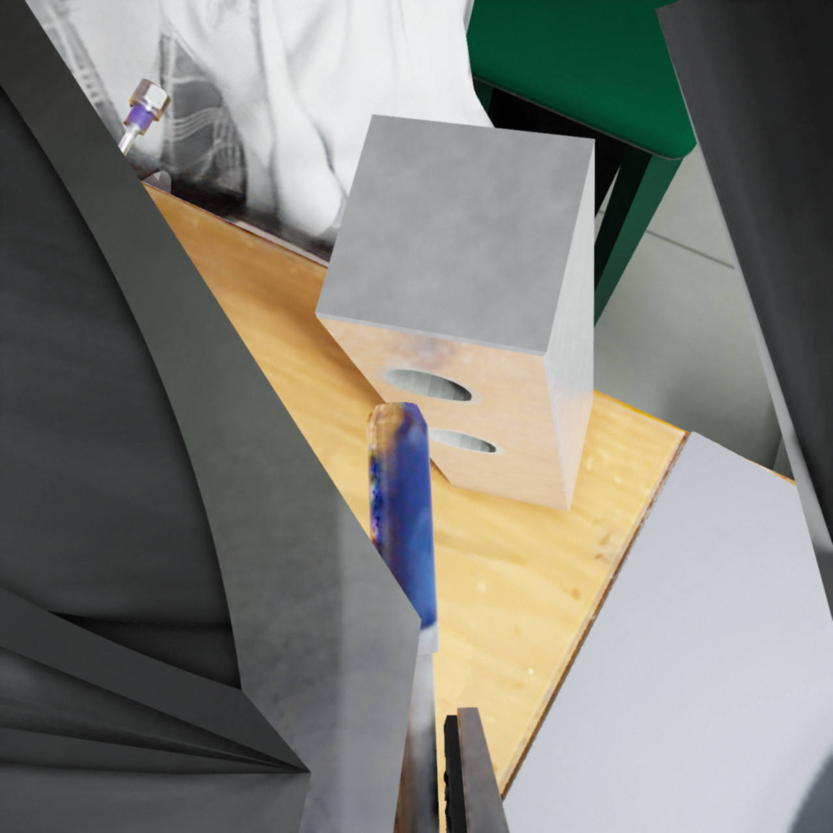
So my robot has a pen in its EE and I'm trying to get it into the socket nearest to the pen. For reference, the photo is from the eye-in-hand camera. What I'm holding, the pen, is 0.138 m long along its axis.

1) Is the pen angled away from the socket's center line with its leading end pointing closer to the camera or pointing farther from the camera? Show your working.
If it were straight, the pen would be seen about 77° from end-on
It's seen about 82° from end-on
Its back end leans 82 - 77 = 5° farther from the camera, so its leading end points closer to the camera
Answer: closer
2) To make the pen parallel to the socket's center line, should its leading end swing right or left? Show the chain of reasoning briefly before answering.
Leading end at (396, 404)
50 mm back along its center line: (406, 670)
If it were straight, that would be at (328, 665)
The difference has a component of 77.0 px right
At about 5.44 px/mm, that's 77.0 / 5.44 = 14.2 mm
Its back end leans asin(14.2 / 50) = 16° that way, so its leading end points left
Answer: right
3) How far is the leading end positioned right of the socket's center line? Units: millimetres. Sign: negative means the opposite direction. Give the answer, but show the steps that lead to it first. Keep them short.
Leading end at (396, 404), socket at (428, 386)
Gap along the axis ≈ 5.1 mm
Pushed straight in, it lands at (403, 380)
Its miss has a component of 26.0 px left
Scale that way ≈ 5.15 px/mm
Offset = 26.0 / 5.15 = 5.0 mm
Answer: -5.0
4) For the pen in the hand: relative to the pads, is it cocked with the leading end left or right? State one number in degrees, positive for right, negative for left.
0
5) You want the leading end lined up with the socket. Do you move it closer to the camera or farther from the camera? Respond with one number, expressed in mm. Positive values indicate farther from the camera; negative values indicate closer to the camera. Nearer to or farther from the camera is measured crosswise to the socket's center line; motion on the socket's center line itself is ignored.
-0.5
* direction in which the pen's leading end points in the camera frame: [-0.04, -0.99, 0.12]
